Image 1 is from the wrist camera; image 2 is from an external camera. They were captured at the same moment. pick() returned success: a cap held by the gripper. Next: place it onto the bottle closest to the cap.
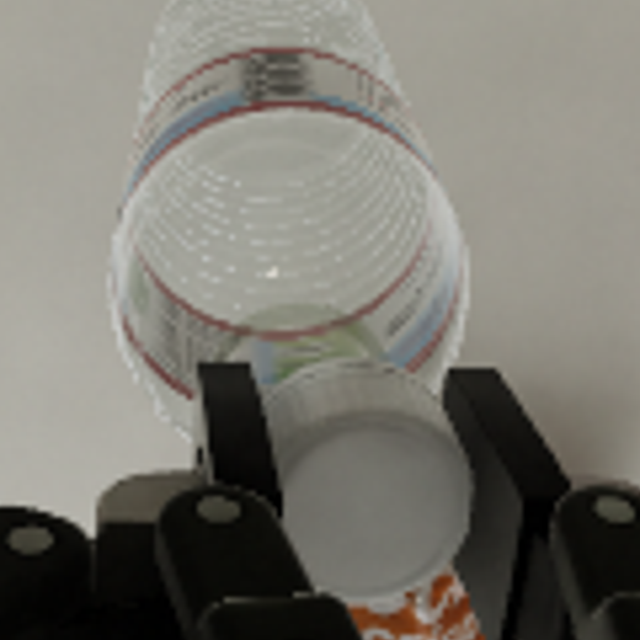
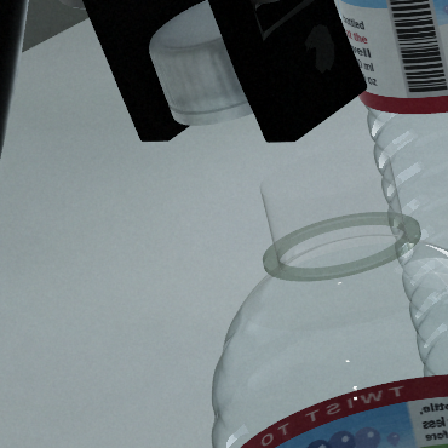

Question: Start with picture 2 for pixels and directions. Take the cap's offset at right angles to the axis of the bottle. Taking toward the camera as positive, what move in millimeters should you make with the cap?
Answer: -4.8 mm
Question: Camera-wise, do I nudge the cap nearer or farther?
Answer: farther
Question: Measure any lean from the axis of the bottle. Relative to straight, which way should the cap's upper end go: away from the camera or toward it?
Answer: Its upper end should go away from the camera.
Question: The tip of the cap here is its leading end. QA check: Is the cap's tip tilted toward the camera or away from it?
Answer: The tip is tilted 1.7° away from the camera.
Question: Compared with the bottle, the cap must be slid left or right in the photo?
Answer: Right
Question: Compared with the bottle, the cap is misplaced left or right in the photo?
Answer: Left
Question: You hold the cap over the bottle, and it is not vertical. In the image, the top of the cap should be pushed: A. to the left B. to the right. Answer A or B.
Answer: B
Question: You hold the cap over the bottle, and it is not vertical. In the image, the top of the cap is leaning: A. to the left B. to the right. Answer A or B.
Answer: A
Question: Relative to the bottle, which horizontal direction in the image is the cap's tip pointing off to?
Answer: Right
